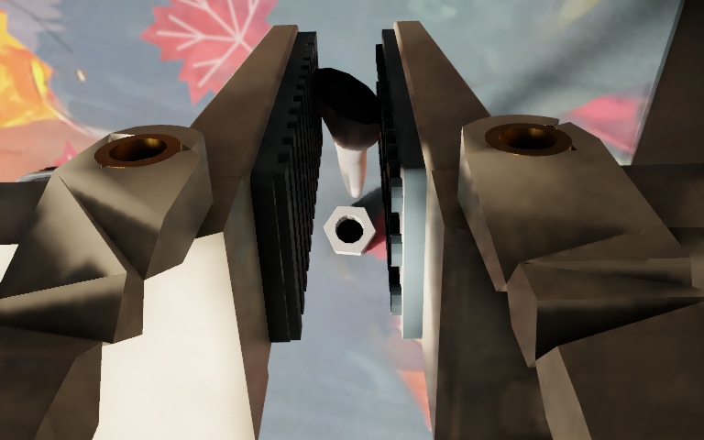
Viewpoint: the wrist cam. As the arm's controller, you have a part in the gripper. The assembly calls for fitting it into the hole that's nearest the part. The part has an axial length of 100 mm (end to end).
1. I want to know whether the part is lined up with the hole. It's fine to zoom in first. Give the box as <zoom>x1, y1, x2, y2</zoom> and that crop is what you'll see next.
<zoom>300, 120, 450, 270</zoom>
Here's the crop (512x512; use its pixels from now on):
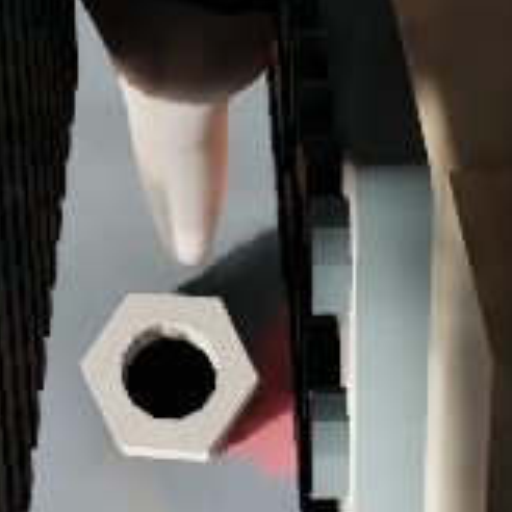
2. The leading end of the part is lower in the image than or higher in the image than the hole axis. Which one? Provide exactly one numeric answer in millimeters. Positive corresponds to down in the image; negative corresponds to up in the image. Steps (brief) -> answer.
Bottom at [188, 243], hole at [169, 371]
Gap along the axis ≈ 18.2 mm
Pushed straight in, it lands at [189, 269]
Its miss has a component of 101.7 px up in the image
Scale that way ≈ 10.49 px/mm
Offset = 101.7 / 10.49 = 9.7 mm
=> -9.7
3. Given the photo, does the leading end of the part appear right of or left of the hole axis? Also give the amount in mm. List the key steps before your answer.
Bottom at [188, 243], hole at [169, 371]
Gap along the axis ≈ 18.2 mm
Pushed straight in, it lands at [189, 269]
Its miss has a component of 19.8 px right
Scale that way ≈ 10.54 px/mm
Offset = 19.8 / 10.54 = 1.9 mm
=> Right, 1.9 mm
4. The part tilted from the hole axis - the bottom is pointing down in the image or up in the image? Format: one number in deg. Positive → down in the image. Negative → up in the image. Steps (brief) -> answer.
Bottom at [188, 243]
50 mm back along its center line: [180, 140]
If it were straight, that would be at [186, 137]
The difference has a component of 3.0 px down in the image
At about 15.54 px/mm, that's 3.0 / 15.54 = 0.2 mm
Its rear end leans asin(0.2 / 50) = 0° that way
=> 0
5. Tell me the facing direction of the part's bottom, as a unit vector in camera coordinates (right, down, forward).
[0.02, 0.09, 1.00]
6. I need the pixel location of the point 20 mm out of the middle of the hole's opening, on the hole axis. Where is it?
[166, 353]
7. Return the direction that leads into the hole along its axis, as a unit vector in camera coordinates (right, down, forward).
[0.01, 0.09, 1.00]
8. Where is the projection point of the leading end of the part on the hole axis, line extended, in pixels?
[167, 355]
